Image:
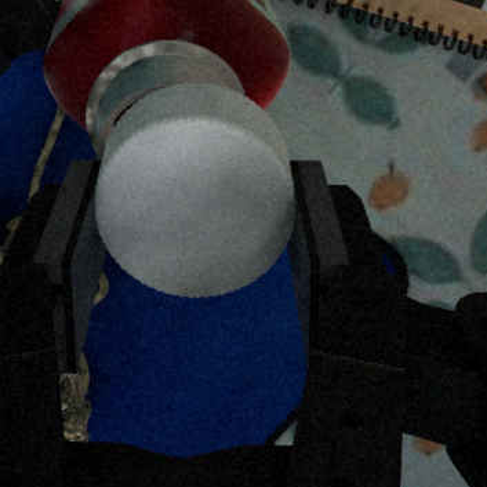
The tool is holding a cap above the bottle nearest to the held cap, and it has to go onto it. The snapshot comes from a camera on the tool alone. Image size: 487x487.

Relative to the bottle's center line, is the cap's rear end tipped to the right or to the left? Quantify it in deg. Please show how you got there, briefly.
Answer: Leading end at (196, 168)
10 mm back along its center line: (195, 193)
If it were straight, that would be at (198, 195)
The difference has a component of 2.9 px to the left
At about 4.84 px/mm, that's 2.9 / 4.84 = 0.6 mm
Its rear end leans asin(0.6 / 10) = 3° that way, so its leading end points to the right
Answer: Left, 3 degrees

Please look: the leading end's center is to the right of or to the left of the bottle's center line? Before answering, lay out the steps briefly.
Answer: Leading end at (196, 168), bottle at (168, 151)
Gap along the axis ≈ 7.7 mm
Pushed straight on, it lands at (194, 150)
Its miss has a component of 26.8 px to the right
Scale that way ≈ 4.37 px/mm
Offset = 26.8 / 4.37 = 6.1 mm
Answer: Right

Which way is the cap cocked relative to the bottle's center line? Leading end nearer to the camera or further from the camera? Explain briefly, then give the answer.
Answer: Leading end at (196, 168)
10 mm back along its center line: (195, 193)
If it were straight, that would be at (198, 195)
The difference has a component of 1.2 px nearer to the camera
At about 4.31 px/mm, that's 1.2 / 4.31 = 0.3 mm
Its rear end leans asin(0.3 / 10) = 2° that way, so its leading end points further from the camera
Answer: Further
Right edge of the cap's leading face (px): (289, 167)
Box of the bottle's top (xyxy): [95, 85, 239, 215]
